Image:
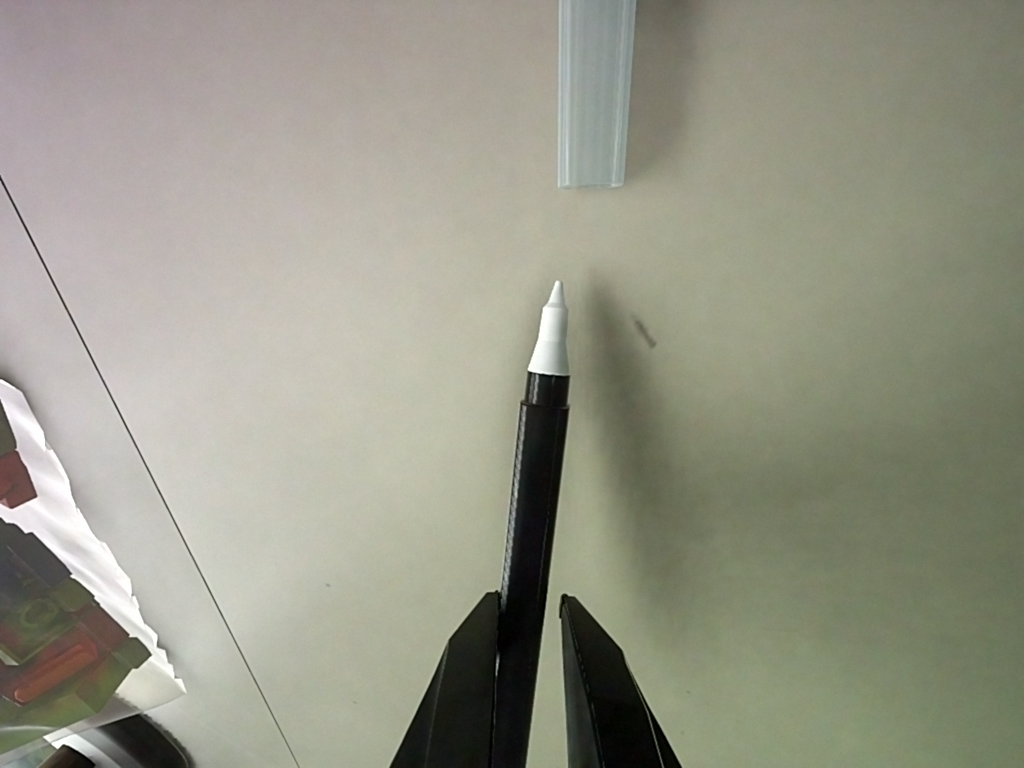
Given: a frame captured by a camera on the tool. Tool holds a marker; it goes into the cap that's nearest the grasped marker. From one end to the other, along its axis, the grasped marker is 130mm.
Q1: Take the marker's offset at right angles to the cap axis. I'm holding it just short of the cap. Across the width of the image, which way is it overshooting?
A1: To the left.

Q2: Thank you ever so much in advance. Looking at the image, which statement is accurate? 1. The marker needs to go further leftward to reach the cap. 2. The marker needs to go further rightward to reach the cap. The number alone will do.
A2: 2

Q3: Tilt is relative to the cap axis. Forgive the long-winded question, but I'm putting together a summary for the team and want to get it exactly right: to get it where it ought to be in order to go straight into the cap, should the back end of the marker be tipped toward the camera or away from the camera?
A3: Away

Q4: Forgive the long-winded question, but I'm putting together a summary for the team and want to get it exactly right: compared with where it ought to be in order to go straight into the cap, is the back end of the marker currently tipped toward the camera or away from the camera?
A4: Toward

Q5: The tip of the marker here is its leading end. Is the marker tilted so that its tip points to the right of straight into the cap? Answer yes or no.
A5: yes

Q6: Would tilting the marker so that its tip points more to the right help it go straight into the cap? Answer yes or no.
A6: no

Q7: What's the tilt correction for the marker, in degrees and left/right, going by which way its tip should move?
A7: 6° left
